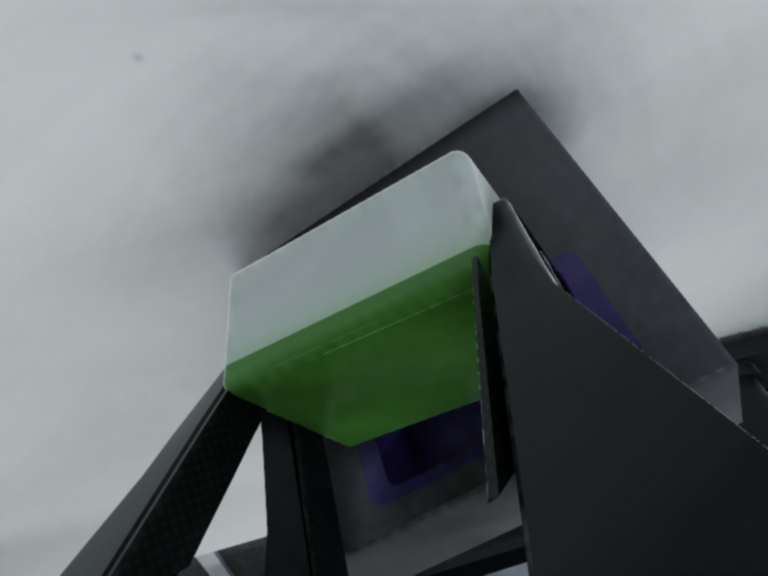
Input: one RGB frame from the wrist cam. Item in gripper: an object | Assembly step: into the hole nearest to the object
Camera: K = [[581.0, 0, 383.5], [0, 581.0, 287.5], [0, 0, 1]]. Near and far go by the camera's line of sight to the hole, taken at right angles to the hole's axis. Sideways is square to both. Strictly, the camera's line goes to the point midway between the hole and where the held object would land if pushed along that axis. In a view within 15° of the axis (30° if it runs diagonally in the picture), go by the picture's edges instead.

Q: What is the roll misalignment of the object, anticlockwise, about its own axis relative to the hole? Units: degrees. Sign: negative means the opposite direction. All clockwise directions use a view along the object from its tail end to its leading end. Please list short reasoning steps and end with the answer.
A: Across its leading end, its midline runs from (345, 395) to (561, 307)
Matched to the hole, that would run from (347, 413) to (552, 289)
So it's rolled about 10° clockwise
Answer: -10

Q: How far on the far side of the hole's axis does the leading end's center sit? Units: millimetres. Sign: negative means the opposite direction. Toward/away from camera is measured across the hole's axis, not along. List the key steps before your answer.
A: Leading end at (444, 355), hole at (475, 375)
Gap along the axis ≈ 8.1 mm
Pushed straight in, it lands at (459, 368)
Its miss has a component of 16.9 px further from the camera
Scale that way ≈ 4.05 px/mm
Offset = 16.9 / 4.05 = 4.2 mm
Answer: +4.2

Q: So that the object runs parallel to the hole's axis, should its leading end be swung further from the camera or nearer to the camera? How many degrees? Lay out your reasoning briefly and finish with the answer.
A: If it were straight, the object would be seen about 33° from end-on
It's seen about 37° from end-on
Its tail end leans 37 - 33 = 4° further from the camera, so its leading end points nearer to the camera
Answer: Further, 4°

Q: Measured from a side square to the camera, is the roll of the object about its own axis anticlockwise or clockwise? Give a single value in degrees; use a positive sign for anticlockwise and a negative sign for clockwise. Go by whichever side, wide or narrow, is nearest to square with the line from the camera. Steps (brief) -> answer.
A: Across its leading end, its midline runs from (345, 395) to (561, 307)
Square to the camera, that would run from (368, 453) to (519, 258)
So it's rolled about 36° clockwise
Answer: -36
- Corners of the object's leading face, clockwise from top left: (341, 346), (543, 255), (581, 366), (349, 450)
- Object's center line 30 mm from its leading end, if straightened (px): (372, 290)
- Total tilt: 4°
